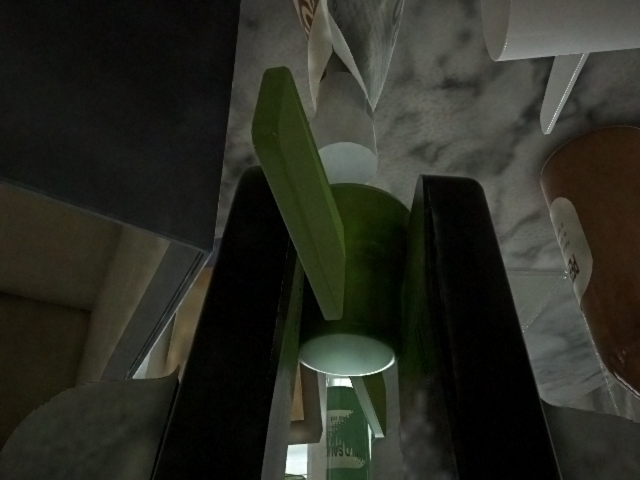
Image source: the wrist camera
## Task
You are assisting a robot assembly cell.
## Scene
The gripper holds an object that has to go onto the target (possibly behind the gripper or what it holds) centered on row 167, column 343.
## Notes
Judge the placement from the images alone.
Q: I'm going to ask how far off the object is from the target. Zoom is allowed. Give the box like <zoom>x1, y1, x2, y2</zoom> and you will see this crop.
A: <zoom>190, 60, 560, 430</zoom>
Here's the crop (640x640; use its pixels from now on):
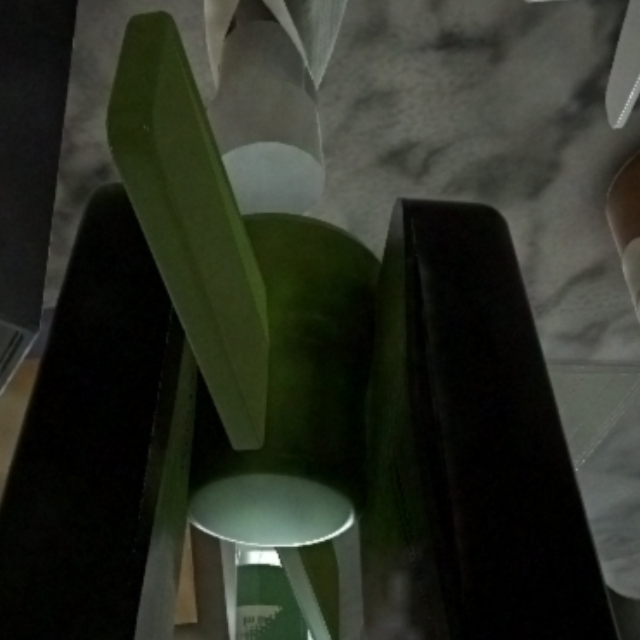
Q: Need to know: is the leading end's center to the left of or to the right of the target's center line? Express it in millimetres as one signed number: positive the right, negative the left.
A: 0
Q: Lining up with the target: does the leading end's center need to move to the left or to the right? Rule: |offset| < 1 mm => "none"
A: none
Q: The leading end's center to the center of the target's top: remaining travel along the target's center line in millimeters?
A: 7 mm
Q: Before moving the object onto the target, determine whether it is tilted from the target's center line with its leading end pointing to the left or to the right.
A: right
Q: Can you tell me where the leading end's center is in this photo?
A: [274, 273]
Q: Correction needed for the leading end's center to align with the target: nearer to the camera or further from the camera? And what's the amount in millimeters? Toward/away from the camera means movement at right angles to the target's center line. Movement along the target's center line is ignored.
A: nearer, 2 mm
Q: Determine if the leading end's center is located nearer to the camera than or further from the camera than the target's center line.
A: further
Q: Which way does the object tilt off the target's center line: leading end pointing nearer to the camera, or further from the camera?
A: further
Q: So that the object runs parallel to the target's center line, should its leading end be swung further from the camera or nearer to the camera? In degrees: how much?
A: nearer, 2°
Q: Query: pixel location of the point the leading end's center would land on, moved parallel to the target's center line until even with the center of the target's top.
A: [271, 202]
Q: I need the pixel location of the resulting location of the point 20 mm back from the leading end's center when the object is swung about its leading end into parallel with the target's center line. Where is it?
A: [286, 511]
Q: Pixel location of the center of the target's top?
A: [265, 185]
